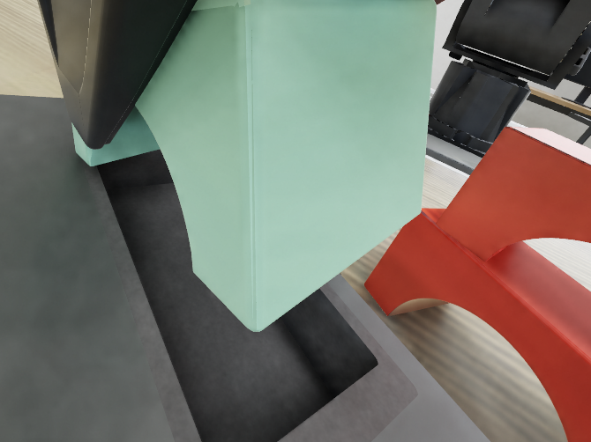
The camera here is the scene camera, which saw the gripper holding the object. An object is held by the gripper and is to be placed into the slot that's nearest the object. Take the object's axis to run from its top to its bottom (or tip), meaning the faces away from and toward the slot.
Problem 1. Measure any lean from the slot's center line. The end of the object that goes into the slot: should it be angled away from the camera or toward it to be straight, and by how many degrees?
Away from the camera, 6°
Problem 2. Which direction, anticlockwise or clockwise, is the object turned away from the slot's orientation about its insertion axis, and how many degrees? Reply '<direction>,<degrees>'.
anticlockwise,3
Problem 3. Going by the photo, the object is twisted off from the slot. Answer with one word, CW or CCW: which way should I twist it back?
CW
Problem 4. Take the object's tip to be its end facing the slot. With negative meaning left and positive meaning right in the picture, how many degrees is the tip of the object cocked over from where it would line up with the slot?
22°
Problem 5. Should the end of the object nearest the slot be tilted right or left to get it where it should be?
left
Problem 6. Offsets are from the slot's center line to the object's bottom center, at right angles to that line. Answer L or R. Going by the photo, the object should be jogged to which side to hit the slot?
R
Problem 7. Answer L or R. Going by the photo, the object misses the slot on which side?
L
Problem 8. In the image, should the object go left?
No
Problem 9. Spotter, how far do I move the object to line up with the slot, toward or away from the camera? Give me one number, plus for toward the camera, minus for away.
-1 mm
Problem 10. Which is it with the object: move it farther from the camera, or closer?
Move it farther from the camera, 1 mm.
